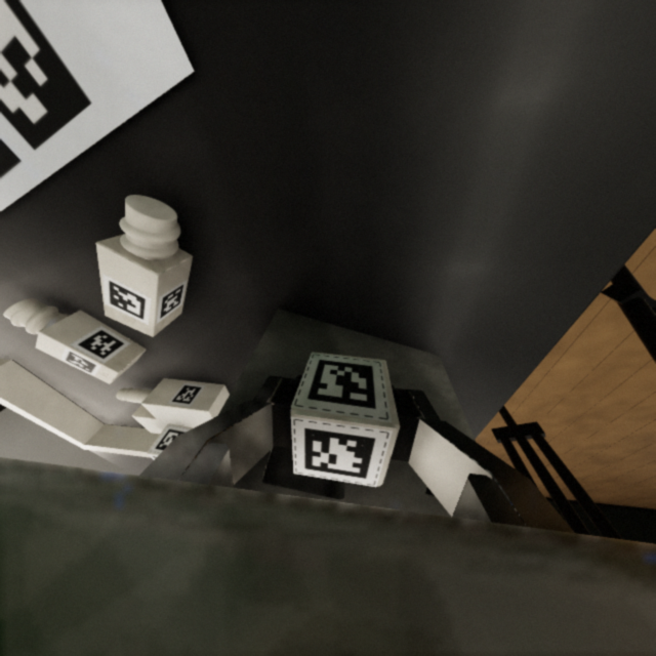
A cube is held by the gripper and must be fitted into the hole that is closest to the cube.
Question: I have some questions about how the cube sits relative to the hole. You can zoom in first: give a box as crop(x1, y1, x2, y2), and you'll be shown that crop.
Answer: crop(220, 360, 420, 560)
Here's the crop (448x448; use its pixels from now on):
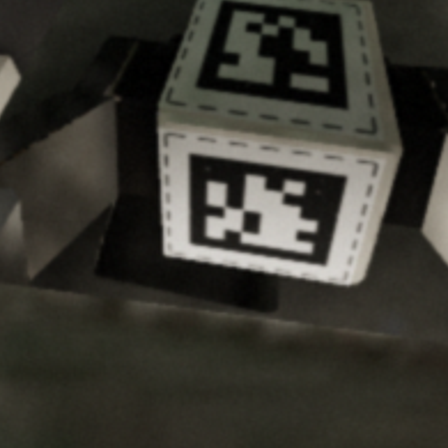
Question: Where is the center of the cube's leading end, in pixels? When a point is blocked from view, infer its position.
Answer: [267, 178]
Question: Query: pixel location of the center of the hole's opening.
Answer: [203, 191]
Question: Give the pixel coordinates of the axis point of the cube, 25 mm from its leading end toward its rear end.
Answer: [279, 70]
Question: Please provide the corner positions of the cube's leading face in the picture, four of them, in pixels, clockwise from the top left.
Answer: [201, 99], [347, 119], [364, 291], [160, 257]
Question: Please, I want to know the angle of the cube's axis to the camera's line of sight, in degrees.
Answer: 35°
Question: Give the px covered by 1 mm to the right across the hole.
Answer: 5.2
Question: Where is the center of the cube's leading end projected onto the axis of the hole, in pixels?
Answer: [217, 165]
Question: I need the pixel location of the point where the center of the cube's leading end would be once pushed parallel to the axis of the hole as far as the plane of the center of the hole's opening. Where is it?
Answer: [249, 202]
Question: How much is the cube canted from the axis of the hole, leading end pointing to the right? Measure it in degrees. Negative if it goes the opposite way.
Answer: 12
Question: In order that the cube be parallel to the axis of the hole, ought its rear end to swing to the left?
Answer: no
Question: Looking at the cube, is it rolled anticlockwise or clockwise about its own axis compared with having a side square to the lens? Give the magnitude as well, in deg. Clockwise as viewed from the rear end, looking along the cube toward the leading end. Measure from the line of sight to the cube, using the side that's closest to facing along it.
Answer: anticlockwise, 2°
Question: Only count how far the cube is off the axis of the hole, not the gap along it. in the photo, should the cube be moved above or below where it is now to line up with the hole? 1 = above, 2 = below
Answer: 1
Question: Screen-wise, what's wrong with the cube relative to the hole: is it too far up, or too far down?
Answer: It's too far down on the screen.
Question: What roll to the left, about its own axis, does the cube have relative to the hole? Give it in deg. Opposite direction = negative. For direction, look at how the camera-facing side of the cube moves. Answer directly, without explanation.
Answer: 2
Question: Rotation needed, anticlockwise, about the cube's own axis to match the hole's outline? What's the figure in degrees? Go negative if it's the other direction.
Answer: 2
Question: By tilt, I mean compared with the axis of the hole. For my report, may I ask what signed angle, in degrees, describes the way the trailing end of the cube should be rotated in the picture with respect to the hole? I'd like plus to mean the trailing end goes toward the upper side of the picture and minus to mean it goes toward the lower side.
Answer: -13°
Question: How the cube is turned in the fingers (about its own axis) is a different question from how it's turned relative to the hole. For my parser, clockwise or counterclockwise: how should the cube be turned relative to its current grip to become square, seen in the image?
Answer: counterclockwise
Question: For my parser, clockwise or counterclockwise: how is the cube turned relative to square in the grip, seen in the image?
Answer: clockwise
